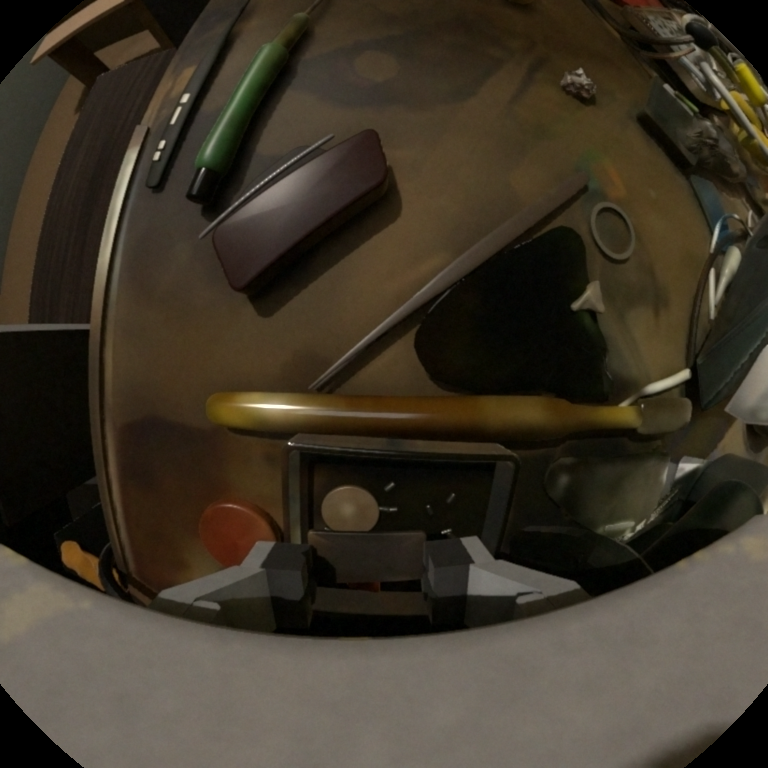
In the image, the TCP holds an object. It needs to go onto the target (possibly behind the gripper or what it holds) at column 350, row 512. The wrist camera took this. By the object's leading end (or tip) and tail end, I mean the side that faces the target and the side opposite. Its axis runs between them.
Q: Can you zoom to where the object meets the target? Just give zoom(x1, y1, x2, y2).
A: zoom(290, 430, 470, 610)
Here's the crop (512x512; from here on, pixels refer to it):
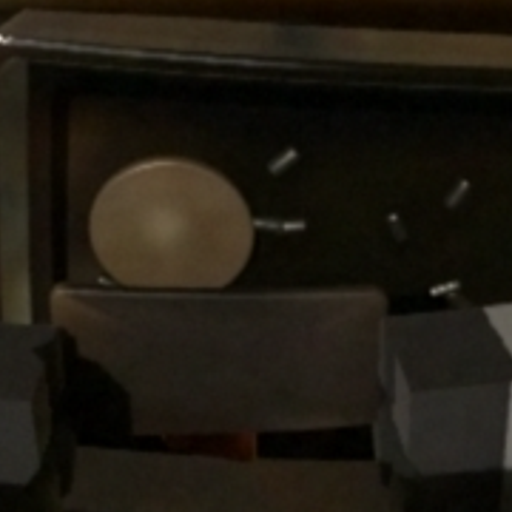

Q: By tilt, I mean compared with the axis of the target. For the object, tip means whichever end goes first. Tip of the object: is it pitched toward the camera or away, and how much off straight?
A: Away, 8°

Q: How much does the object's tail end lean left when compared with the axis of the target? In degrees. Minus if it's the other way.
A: -1

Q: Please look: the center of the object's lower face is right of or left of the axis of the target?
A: Right

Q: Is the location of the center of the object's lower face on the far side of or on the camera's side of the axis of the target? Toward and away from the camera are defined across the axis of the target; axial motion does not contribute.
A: Camera's side

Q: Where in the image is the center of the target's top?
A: (171, 235)

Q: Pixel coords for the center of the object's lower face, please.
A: (222, 354)

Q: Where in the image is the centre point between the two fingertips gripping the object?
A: (222, 380)

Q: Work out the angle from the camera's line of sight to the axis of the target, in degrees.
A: 30°

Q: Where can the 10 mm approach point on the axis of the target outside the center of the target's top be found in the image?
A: (166, 278)

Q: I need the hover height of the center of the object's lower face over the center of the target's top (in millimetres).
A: 27 mm

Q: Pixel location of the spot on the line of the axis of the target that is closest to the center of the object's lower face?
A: (155, 371)

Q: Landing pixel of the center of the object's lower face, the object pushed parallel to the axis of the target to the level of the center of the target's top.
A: (224, 220)

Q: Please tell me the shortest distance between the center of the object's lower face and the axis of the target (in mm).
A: 7 mm
